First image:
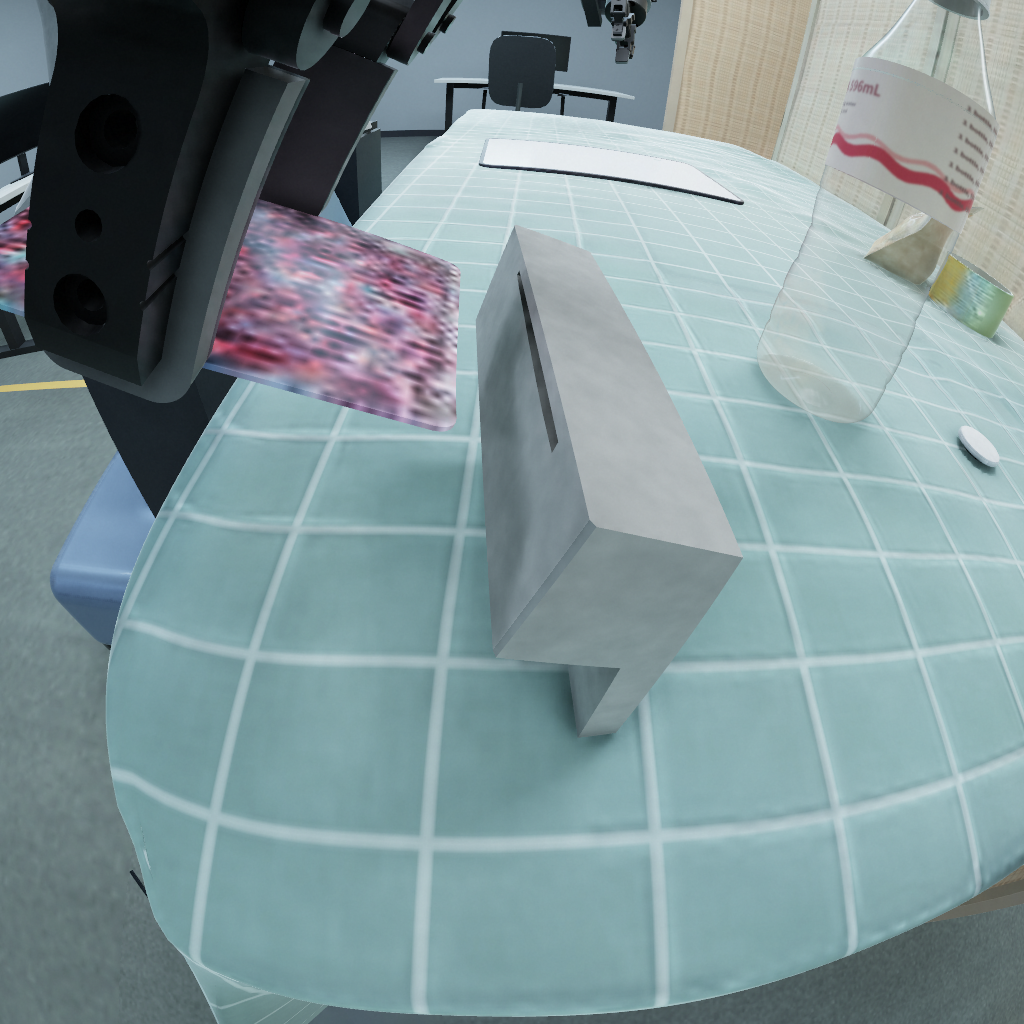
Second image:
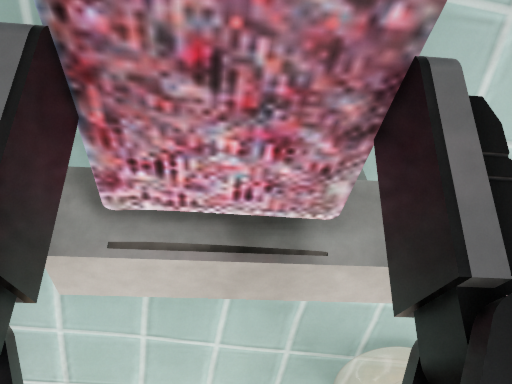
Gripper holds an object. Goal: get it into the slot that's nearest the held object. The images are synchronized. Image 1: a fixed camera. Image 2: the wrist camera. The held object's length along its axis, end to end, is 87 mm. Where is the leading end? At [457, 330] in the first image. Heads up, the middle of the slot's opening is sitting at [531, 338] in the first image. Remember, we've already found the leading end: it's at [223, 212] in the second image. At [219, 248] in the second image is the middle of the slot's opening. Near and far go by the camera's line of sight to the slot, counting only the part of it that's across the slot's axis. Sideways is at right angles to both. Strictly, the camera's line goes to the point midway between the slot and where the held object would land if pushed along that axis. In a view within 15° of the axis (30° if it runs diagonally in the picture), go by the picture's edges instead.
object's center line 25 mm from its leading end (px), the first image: [316, 282]
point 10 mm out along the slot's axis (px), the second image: [220, 227]
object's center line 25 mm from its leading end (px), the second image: [227, 150]
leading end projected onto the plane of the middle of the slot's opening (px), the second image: [221, 239]
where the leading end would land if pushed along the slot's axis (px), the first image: [524, 349]
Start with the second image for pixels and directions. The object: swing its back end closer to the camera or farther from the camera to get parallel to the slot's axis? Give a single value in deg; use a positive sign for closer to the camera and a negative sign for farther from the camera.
-5
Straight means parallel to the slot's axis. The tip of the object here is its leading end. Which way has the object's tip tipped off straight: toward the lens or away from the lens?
Away from the lens, by 5°.
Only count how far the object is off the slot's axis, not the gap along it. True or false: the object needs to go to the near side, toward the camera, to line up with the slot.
True
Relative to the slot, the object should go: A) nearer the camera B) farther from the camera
A
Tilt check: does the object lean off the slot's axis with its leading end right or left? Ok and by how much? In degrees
0°
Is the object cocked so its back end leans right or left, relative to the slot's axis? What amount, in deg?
0°
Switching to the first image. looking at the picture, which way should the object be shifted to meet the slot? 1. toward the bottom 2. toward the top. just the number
2
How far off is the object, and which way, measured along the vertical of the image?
2 mm toward the bottom
